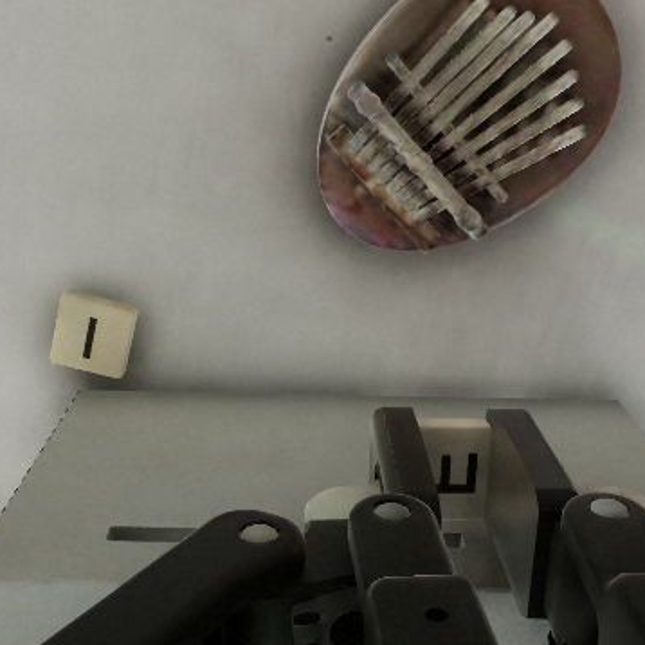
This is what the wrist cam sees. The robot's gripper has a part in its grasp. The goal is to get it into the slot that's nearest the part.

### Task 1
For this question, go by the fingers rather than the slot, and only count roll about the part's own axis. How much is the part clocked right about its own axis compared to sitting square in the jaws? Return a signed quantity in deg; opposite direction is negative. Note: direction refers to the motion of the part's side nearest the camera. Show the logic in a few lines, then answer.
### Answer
Across its leading end, its midline runs from (390, 515) to (491, 516)
Square in the fingers, that would run from (390, 516) to (491, 516)
So it's rolled about 1° left
Answer: -1
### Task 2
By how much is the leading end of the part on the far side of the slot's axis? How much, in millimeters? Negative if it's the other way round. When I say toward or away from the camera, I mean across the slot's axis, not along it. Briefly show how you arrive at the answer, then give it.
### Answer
Leading end at (441, 516), slot at (411, 539)
Gap along the axis ≈ 3.4 mm
Pushed straight in, it lands at (439, 532)
Its miss has a component of 10.3 px to the far side
Scale that way ≈ 2.65 px/mm
Offset = 10.3 / 2.65 = 3.9 mm
Answer: 3.9
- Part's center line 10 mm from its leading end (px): (443, 468)
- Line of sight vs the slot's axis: 60°
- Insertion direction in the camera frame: [-0.02, 0.94, 0.34]
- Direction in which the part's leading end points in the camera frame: [0.00, 0.95, 0.33]
